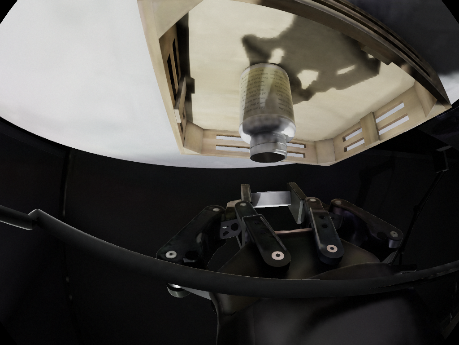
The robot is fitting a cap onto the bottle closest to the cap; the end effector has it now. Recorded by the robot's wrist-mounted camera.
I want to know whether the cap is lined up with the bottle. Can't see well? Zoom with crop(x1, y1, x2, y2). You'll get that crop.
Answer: crop(220, 130, 320, 230)
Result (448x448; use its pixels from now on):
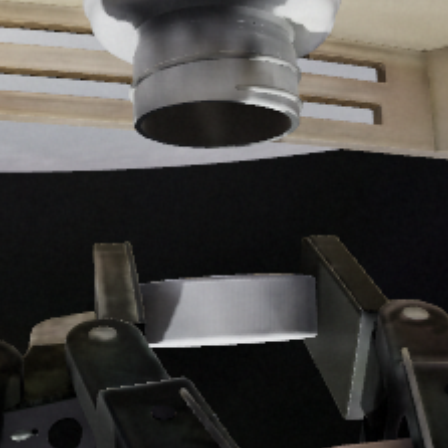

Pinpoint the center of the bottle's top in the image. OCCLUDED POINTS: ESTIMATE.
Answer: (216, 126)

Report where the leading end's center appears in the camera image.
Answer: (218, 285)

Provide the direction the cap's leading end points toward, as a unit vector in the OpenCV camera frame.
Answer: [-0.03, -0.98, 0.21]

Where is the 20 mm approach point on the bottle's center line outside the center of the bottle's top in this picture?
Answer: (218, 221)

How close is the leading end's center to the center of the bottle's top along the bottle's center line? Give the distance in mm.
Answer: 33 mm

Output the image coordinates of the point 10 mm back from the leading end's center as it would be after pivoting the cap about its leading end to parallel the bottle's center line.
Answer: (218, 335)

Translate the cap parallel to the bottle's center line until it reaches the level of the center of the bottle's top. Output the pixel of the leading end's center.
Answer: (216, 129)

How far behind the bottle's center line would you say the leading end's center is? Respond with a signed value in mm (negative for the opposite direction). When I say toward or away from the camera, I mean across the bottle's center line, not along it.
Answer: 2

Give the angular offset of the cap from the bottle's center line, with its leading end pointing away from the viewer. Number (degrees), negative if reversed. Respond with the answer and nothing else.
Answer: -1

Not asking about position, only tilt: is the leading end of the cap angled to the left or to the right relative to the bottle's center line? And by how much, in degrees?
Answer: Left, 3 deg
